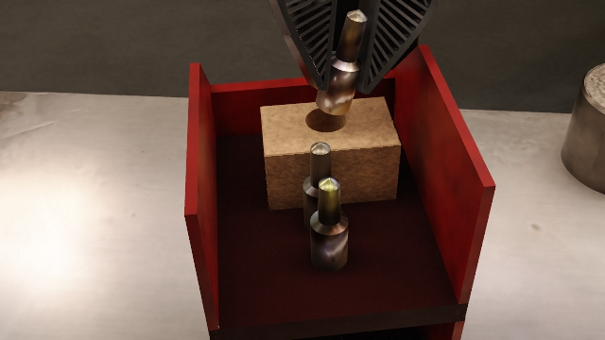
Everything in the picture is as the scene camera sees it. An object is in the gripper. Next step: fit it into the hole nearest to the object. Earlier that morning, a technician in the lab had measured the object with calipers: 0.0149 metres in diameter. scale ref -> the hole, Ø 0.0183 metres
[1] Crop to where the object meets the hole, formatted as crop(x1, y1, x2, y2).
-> crop(230, 0, 430, 200)
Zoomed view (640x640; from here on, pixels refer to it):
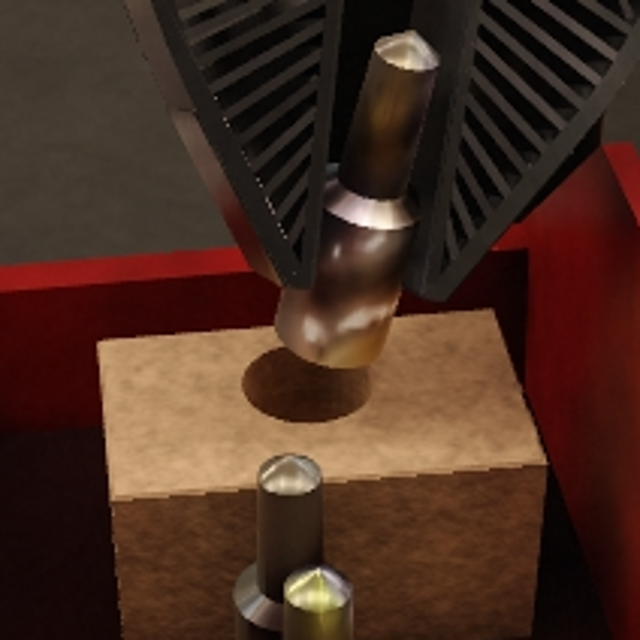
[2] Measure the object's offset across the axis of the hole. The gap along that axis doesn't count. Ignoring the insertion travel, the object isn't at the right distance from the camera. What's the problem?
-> It's too close to the camera.
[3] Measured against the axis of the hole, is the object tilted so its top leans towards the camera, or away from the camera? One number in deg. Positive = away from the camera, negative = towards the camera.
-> +1
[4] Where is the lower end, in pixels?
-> (329, 333)
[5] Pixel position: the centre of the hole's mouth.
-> (308, 382)
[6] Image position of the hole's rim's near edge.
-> (307, 423)
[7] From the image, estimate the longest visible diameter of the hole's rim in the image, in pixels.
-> 133 px
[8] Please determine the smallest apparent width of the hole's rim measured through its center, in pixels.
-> 80 px
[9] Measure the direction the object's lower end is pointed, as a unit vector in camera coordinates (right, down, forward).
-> [-0.19, 0.74, 0.64]
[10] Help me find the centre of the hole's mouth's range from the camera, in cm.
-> 29.0 cm
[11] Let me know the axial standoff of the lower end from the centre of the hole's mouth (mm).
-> 12.3 mm
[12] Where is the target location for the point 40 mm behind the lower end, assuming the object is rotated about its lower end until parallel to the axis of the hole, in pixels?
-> (331, 61)
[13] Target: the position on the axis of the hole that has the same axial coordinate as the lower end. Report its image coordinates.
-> (308, 309)
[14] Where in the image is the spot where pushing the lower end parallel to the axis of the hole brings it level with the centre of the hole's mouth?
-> (328, 407)
